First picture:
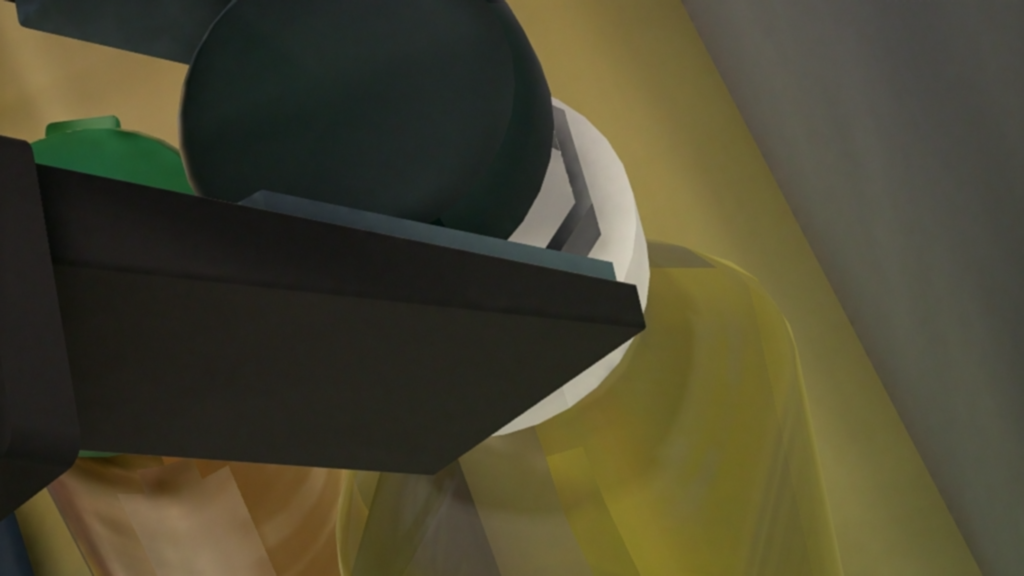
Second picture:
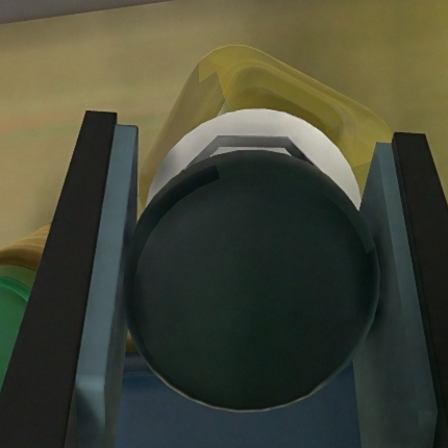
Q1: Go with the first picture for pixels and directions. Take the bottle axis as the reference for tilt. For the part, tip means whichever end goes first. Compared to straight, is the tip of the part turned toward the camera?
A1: No
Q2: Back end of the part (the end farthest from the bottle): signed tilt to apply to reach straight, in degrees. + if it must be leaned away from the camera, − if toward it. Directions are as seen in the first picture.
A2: 5.0°
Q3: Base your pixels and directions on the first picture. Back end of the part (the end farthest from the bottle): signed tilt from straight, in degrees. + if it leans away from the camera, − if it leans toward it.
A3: -5.0°
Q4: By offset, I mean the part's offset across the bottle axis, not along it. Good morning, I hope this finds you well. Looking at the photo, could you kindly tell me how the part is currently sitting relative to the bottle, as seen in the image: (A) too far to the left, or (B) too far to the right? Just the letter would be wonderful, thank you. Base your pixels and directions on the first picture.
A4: A
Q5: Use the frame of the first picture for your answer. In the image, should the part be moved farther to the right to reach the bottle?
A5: Yes
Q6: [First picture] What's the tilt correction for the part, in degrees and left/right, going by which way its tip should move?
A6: 4.7° left
